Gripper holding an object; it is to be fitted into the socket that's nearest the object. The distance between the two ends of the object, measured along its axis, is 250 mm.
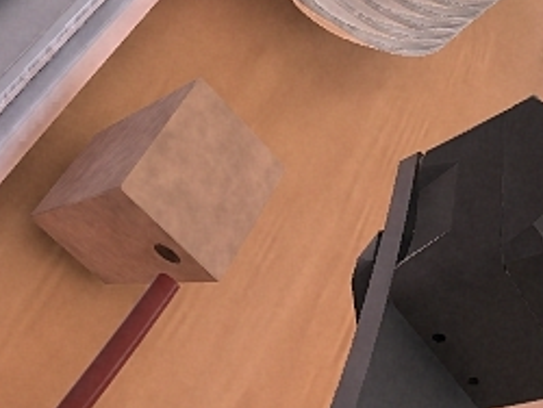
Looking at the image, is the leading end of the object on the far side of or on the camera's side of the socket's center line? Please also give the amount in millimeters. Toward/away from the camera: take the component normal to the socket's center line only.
camera's side, 1.9 mm

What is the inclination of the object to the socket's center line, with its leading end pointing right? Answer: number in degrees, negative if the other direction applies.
2

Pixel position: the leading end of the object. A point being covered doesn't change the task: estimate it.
(169, 280)

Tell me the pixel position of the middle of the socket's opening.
(167, 253)

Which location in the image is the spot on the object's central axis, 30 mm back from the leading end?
(95, 379)

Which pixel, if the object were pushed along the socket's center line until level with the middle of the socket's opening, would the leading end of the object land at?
(182, 260)

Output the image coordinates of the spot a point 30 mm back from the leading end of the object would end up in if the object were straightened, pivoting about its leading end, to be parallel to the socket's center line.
(99, 382)

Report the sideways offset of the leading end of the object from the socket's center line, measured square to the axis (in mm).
4.5 mm
